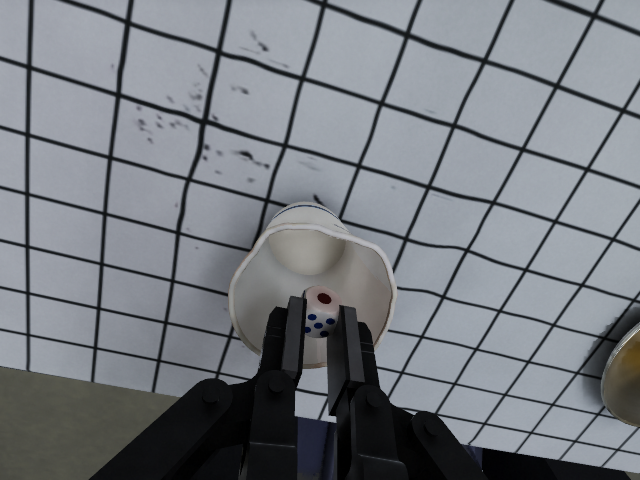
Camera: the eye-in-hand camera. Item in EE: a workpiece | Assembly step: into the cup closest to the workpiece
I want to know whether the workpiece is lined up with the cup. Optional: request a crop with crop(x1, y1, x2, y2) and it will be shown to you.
crop(170, 150, 470, 450)
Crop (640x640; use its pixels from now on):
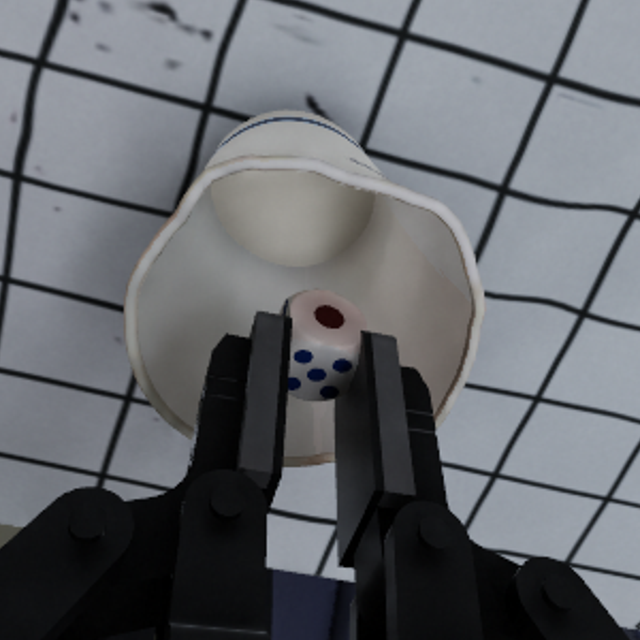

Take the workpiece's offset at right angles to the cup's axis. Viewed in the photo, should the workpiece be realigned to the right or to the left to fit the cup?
Left

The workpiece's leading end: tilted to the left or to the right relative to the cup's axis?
Right

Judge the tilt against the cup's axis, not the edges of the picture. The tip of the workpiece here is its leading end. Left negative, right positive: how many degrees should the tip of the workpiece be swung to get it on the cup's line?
-3.4°

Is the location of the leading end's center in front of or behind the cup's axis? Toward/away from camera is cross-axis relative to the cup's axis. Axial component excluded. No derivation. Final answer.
In front

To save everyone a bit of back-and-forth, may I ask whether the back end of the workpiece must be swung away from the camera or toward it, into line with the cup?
Toward

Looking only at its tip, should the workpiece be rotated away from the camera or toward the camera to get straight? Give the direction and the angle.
Away from the camera, 10.0°

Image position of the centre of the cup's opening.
(312, 326)

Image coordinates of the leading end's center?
(317, 316)

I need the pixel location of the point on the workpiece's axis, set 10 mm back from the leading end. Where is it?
(316, 352)

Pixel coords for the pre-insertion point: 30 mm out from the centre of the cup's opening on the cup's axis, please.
(318, 422)

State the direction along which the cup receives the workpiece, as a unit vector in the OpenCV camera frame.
[-0.04, -0.41, 0.91]

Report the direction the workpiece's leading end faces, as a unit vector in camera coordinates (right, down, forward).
[0.01, -0.56, 0.83]

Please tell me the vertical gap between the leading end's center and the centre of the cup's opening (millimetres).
2.5

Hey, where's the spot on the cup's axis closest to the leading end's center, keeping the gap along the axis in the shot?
(312, 333)

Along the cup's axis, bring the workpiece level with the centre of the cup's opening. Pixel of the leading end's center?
(316, 310)
